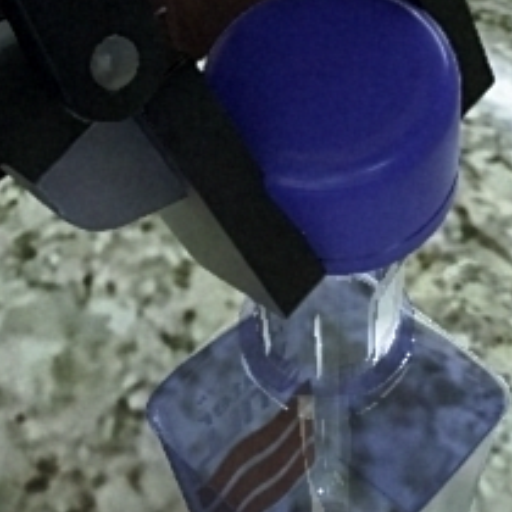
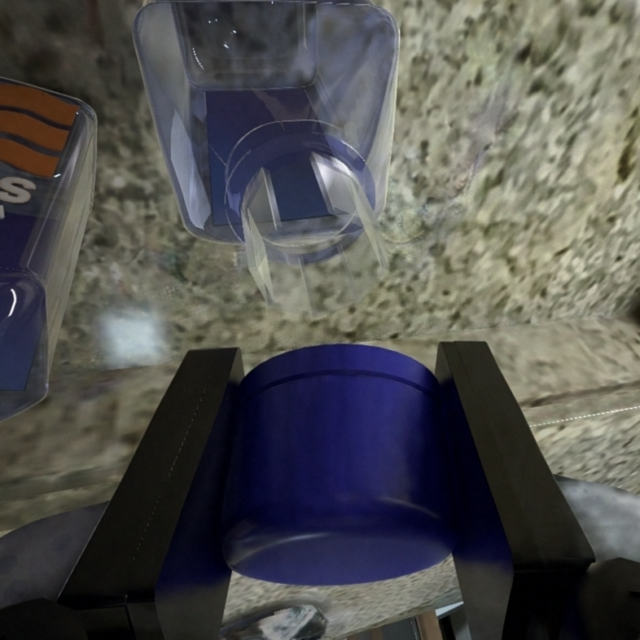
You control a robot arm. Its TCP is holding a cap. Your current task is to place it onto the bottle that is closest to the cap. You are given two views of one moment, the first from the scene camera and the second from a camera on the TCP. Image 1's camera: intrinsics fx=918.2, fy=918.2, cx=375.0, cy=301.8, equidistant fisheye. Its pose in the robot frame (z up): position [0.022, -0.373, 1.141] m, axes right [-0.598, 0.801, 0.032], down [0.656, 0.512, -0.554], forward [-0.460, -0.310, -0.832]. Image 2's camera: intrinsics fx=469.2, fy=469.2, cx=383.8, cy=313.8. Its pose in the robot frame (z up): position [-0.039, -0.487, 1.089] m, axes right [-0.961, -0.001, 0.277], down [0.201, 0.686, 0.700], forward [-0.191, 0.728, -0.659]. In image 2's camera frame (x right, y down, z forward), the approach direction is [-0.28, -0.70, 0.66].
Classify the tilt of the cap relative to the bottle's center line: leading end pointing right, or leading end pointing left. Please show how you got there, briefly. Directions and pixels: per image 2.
Leading end at (340, 404)
20 mm back along its center line: (341, 542)
If it were straight, that would be at (374, 534)
The difference has a component of 34.5 px left
At about 7.94 px/mm, that's 34.5 / 7.94 = 4.3 mm
Its back end leans asin(4.3 / 20) = 12° that way, so its leading end points right
=> right
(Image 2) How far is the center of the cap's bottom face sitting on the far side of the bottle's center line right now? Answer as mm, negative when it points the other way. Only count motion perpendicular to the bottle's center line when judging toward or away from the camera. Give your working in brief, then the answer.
Image 2: leading end at (340, 404), bottle at (323, 268)
Image 1: leading end at (342, 168), bottle at (325, 250)
Let g be the gap along the axis, d the offset away from image 2's camera, and s the offset to the right in image 2
s ≈ -3.3 mm
In image 2 it looks 21.0 mm out along the axis: 0.66 g + 0.75 d + 0.02 s = 21.0
In image 1 it looks 11.0 mm out along the axis: 0.6 g - 0.45 d + 0.66 s = 11.0
Solving: g = 25.9 mm, d = 5.3 mm
=> 5.3
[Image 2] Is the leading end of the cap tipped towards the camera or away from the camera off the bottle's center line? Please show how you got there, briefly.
If it were straight, the cap would be seen about 58° from end-on
It's seen about 60° from end-on
Its back end leans 60 - 58 = 2° away from the camera, so its leading end points towards the camera
=> towards
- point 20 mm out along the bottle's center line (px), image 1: (323, 167)
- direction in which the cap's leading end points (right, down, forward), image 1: [0.06, 0.38, 0.92]
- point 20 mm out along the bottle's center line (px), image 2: (347, 349)
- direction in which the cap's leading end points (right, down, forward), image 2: [-0.07, -0.76, 0.65]
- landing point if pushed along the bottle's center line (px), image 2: (311, 293)
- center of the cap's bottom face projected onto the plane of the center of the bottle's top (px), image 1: (341, 279)
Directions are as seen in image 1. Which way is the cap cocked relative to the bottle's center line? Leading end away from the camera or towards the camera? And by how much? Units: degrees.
away, 11 degrees
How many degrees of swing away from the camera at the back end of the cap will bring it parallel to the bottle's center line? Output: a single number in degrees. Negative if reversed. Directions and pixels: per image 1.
11
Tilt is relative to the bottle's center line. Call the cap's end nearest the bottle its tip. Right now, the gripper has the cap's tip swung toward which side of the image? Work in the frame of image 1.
Right
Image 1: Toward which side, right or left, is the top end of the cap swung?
left
